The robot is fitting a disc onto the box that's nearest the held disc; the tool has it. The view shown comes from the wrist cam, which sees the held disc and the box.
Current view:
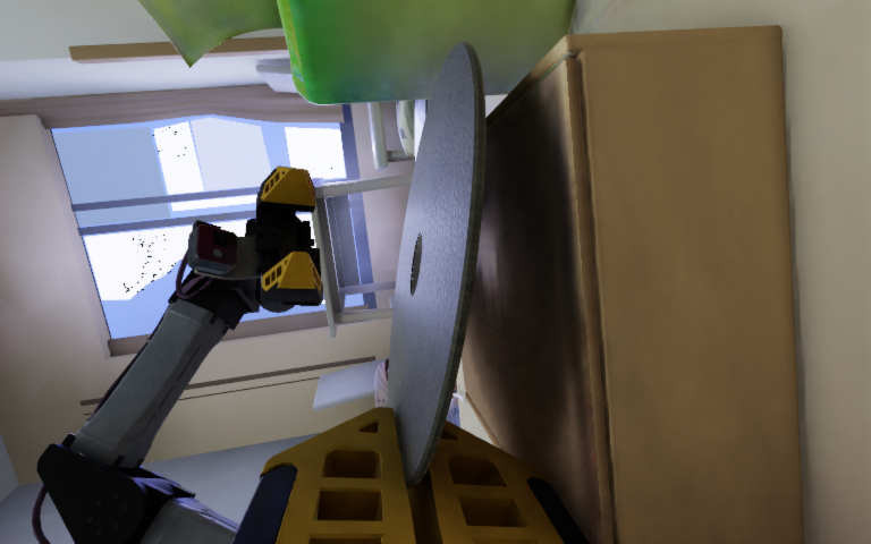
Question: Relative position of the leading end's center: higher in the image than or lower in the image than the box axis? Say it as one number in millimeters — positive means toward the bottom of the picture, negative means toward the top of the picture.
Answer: -12.9

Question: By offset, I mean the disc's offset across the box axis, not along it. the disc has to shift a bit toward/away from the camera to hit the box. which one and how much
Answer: away, 7.3 mm

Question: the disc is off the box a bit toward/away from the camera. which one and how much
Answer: toward, 7.3 mm

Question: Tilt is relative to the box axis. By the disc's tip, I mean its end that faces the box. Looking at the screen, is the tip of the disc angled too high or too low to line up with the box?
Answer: Too low

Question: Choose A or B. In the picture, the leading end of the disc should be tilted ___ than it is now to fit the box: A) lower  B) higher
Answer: B

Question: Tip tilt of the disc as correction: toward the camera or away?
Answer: As correction, the tip should be tilted 3° toward the camera.

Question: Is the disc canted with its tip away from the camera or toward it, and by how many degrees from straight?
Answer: Tip away from the camera, 3°

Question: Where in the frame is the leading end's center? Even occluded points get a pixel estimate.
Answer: (425, 265)

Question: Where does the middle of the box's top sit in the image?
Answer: (487, 307)

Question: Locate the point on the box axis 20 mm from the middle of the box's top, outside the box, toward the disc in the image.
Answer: (414, 317)

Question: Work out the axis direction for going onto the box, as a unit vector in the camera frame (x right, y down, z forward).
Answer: [0.98, -0.13, 0.14]

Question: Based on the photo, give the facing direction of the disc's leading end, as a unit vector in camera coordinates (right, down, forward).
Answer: [0.98, 0.13, 0.18]

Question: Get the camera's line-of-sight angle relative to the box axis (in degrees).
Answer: 76

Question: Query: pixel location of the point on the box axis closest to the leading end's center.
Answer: (429, 315)

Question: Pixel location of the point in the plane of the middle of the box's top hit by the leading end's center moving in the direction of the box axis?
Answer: (488, 257)
